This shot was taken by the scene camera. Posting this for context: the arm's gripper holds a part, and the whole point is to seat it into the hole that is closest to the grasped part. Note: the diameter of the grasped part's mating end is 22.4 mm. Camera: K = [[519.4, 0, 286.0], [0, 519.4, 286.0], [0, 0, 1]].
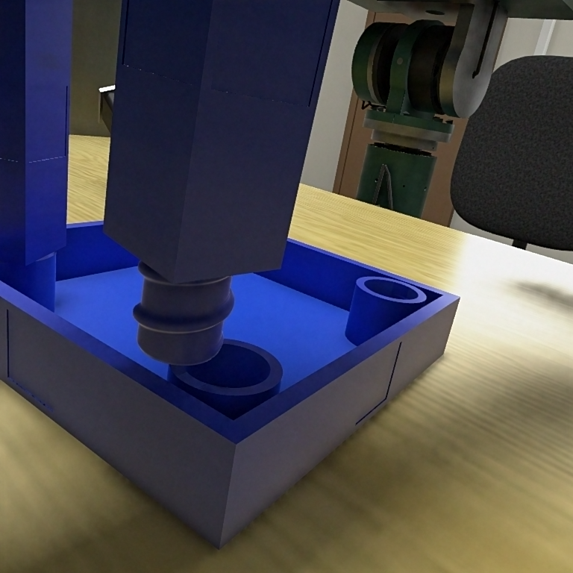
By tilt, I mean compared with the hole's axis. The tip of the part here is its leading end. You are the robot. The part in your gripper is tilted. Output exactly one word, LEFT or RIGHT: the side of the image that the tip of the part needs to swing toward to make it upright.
RIGHT
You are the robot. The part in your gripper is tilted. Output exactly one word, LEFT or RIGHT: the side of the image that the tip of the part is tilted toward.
LEFT
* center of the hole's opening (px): x=226, y=364
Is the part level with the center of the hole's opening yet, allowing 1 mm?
no
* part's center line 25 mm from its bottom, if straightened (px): x=189, y=248
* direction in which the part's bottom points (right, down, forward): [-0.21, 0.91, 0.37]
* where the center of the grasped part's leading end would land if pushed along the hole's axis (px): x=175, y=378
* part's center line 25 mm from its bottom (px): x=193, y=251
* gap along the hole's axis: 9.7 mm
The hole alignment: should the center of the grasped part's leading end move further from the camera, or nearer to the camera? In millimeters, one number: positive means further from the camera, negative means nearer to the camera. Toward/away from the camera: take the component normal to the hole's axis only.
10.4
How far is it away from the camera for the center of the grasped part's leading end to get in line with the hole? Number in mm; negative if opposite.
10.4
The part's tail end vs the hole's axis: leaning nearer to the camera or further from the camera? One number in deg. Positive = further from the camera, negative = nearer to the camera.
-2.6
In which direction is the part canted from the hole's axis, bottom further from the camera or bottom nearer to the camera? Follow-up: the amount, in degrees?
2.6° further
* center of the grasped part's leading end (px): x=179, y=344
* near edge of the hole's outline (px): x=225, y=387
